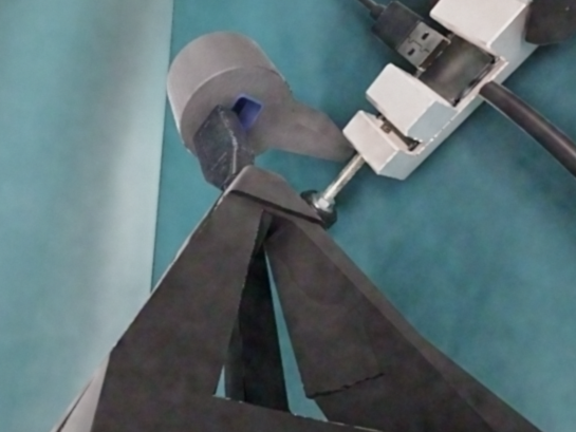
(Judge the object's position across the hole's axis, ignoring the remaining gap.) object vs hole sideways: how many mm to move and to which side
9.0 mm, right

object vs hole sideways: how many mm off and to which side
9.0 mm, left

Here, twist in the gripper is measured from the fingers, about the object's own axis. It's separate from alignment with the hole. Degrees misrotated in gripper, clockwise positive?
+11°

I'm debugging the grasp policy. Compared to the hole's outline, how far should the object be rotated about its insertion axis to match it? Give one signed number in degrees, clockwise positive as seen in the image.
-7°

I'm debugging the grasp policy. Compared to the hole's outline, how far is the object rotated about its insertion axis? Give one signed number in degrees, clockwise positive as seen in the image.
7°

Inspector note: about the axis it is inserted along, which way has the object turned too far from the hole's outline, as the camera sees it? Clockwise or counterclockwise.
clockwise

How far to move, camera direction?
4.4 mm away from the camera.
